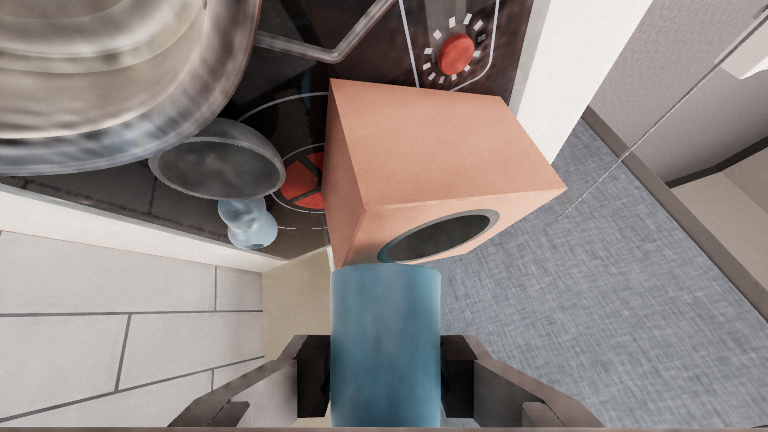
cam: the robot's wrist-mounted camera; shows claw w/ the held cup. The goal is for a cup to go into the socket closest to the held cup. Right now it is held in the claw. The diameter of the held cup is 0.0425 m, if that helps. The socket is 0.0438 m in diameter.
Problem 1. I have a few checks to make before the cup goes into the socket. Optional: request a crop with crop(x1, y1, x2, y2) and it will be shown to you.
crop(180, 12, 600, 432)
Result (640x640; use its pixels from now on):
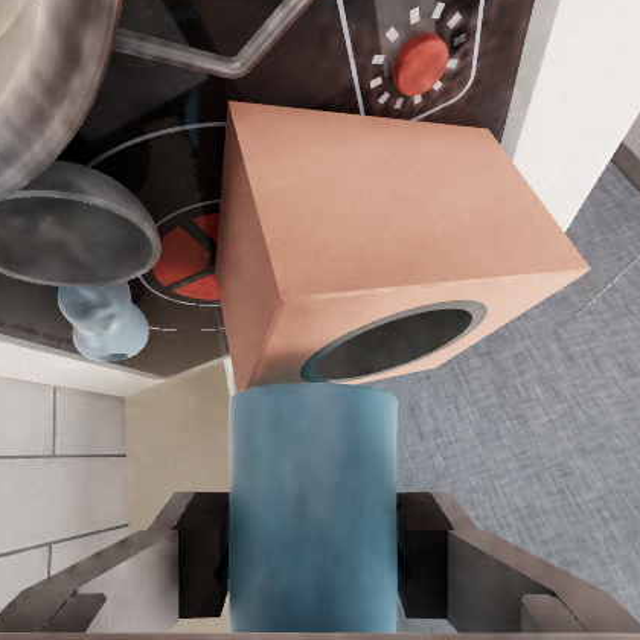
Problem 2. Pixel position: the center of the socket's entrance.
(391, 349)
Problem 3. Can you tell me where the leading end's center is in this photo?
(312, 402)
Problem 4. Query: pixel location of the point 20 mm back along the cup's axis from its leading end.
(312, 488)
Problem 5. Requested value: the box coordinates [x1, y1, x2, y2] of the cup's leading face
[229, 381, 396, 415]
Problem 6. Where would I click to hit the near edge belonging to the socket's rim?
(394, 320)
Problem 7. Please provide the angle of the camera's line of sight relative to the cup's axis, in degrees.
79
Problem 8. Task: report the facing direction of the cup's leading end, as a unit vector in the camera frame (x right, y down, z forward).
[0.00, -0.90, 0.43]
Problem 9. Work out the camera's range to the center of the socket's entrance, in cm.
9.9 cm
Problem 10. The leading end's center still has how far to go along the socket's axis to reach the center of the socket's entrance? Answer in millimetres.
8 mm
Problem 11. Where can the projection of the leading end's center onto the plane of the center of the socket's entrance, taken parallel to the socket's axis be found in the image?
(305, 374)
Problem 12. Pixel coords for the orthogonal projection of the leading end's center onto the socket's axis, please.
(402, 376)
